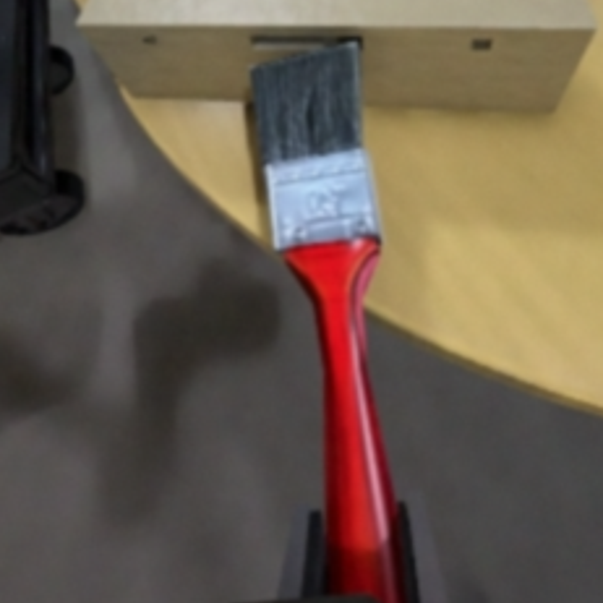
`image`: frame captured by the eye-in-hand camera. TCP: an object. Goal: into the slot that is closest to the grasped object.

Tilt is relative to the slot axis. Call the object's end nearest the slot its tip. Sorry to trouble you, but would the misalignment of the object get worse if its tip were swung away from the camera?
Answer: No
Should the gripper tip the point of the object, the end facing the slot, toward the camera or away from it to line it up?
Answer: Away from it
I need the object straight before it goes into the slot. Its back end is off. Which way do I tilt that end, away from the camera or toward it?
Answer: Toward the camera.
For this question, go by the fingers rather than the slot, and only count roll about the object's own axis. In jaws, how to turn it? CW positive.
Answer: +7°
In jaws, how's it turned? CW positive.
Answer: -7°
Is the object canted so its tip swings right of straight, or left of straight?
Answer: Left
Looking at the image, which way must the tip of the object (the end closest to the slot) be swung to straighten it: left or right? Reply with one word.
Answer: right
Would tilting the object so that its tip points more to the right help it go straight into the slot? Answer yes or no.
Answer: yes
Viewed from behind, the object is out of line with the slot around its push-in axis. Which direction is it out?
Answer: Counterclockwise
